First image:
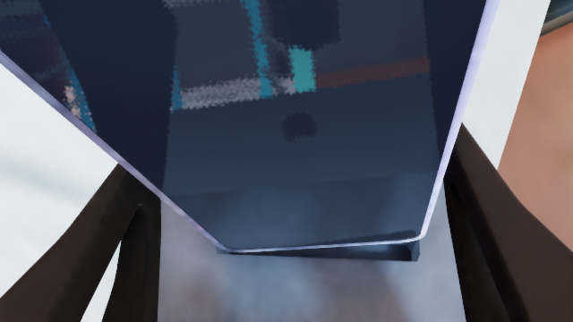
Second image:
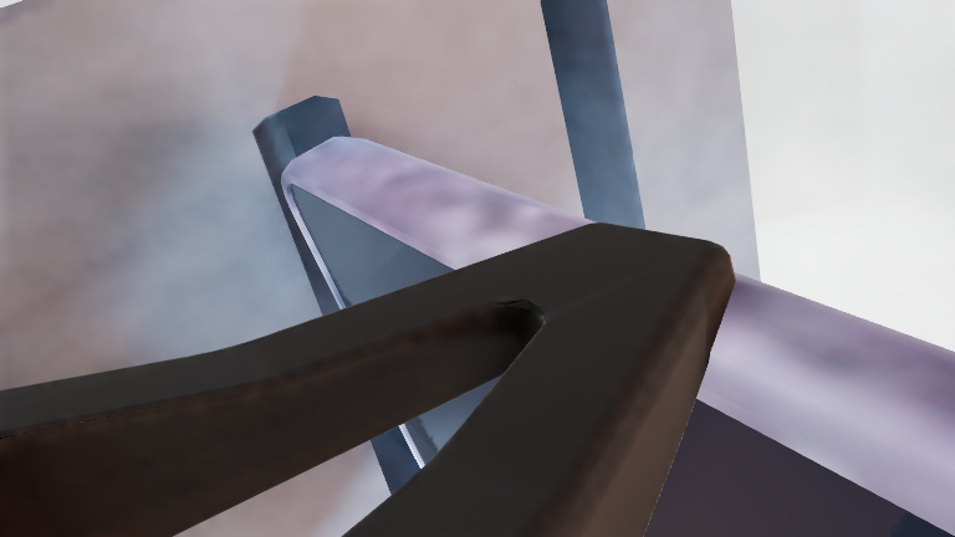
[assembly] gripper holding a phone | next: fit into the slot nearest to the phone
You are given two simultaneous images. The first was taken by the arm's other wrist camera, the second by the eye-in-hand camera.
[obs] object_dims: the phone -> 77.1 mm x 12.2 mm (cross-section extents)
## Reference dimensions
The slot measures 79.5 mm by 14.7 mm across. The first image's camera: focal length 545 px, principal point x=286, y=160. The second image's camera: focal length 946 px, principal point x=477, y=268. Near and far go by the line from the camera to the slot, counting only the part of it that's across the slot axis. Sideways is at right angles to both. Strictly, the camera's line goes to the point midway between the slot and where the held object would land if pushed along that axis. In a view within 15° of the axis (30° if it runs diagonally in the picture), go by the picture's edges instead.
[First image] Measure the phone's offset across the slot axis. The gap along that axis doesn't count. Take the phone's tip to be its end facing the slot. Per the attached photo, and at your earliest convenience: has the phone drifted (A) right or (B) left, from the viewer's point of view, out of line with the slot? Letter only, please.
A

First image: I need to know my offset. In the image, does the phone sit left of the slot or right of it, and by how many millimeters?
Right of it, 3 mm

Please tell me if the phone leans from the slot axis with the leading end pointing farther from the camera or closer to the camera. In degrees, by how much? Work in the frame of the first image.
farther, 3.1°

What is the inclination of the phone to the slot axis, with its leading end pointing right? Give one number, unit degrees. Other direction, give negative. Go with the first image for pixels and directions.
3.8

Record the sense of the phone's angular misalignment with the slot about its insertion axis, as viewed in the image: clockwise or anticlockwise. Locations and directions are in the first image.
anticlockwise

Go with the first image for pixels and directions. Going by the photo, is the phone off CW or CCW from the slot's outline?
It's off 4.9° CCW.

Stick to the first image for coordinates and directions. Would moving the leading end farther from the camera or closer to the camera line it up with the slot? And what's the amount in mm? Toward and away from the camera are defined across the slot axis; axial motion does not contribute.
closer, 1 mm

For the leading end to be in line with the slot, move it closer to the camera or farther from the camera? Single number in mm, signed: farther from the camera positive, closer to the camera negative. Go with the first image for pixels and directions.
-1
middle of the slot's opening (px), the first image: x=315, y=239
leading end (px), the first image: x=321, y=233
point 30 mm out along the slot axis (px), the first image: x=311, y=213
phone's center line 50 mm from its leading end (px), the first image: x=305, y=192
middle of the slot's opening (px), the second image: x=370, y=322
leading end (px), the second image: x=392, y=340
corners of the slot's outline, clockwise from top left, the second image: x=249, y=124, x=334, y=86, x=461, y=472, x=399, y=515
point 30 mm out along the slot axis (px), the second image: x=472, y=389
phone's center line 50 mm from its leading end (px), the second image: x=570, y=471
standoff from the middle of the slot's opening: 5 mm
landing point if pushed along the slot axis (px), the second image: x=378, y=331
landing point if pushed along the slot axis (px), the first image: x=322, y=237

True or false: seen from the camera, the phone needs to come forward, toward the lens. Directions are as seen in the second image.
True

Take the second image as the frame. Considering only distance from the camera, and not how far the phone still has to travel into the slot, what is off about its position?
It is too far from the camera
